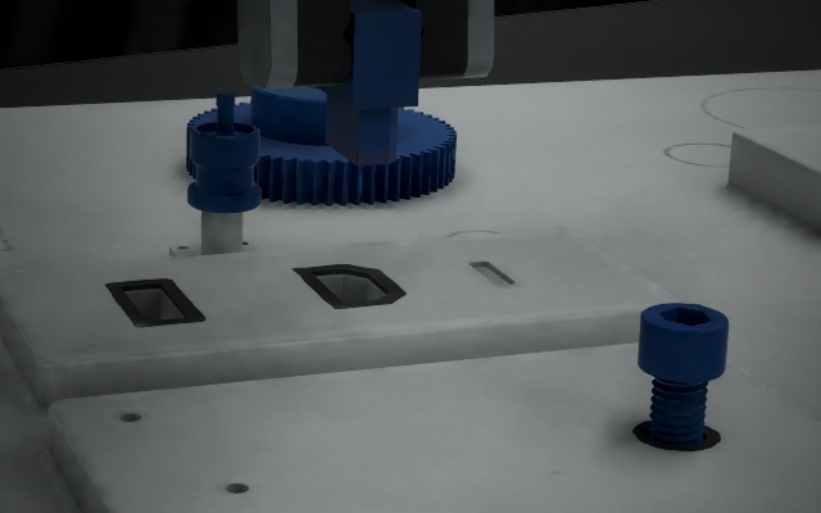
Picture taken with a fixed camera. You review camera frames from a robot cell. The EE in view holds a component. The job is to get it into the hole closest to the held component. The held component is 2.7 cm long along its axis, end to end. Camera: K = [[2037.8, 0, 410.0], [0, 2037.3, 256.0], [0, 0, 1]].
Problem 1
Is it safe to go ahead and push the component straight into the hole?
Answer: Not yet. Shift the component 1.0 mm left and 3.3 mm farther from the camera. Then slide it straight in.
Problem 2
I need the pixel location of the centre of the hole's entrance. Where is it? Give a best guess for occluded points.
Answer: (352,284)
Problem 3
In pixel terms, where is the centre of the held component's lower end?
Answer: (362,153)
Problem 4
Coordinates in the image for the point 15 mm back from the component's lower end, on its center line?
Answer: (364,69)
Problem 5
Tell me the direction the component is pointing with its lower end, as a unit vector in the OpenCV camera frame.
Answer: [-0.03, 0.96, 0.29]
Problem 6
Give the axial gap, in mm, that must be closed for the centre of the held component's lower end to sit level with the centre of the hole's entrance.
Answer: 25.4 mm
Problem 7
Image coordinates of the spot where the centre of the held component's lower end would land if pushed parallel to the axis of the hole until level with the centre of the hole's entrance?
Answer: (358,290)
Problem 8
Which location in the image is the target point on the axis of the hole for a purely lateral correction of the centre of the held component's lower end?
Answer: (356,148)
